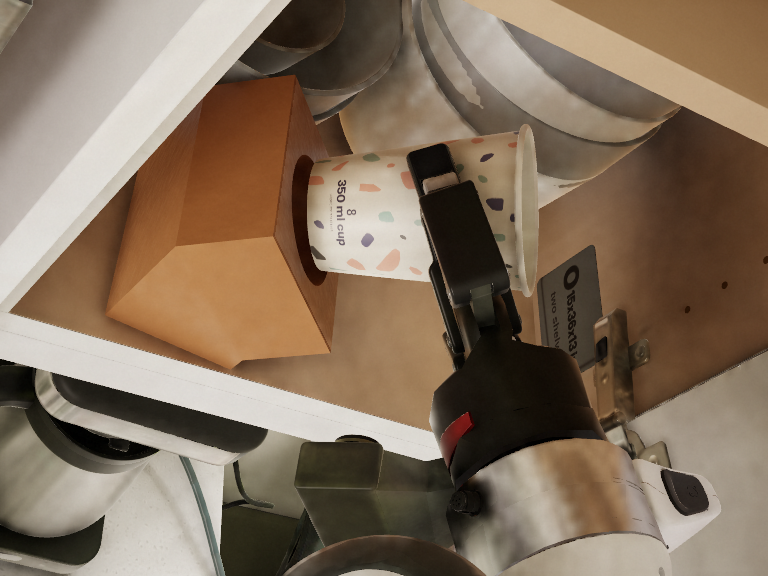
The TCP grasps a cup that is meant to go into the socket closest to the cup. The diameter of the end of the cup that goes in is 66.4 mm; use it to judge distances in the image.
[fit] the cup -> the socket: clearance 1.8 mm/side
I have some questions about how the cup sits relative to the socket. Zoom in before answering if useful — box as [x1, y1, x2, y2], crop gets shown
[280, 0, 660, 380]
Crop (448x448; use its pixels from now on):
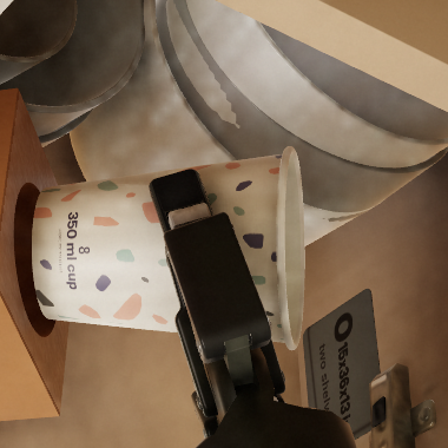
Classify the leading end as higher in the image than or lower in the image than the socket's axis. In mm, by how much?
higher, 2.3 mm
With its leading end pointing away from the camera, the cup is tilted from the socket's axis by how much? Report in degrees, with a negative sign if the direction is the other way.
-1.2
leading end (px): [48, 253]
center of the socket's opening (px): [37, 260]
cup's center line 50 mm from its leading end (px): [157, 251]
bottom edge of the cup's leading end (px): [50, 320]
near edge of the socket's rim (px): [15, 262]
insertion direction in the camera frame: [-0.97, 0.09, 0.23]
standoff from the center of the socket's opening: 4.6 mm
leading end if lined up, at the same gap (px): [47, 259]
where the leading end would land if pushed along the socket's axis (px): [38, 254]
